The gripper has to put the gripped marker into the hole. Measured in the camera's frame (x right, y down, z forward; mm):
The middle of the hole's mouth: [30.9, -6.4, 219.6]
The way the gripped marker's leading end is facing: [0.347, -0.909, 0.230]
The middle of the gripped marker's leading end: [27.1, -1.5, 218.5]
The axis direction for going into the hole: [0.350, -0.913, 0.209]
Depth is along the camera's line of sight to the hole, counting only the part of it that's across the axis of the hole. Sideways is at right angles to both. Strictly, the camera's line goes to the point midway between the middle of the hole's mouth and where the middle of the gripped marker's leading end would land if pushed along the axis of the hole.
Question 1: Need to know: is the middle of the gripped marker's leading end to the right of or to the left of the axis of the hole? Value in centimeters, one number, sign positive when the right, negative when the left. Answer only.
-0.17
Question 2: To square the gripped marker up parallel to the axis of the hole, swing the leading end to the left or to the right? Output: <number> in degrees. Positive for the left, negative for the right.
0
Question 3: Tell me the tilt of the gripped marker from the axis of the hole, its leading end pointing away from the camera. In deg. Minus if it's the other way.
1
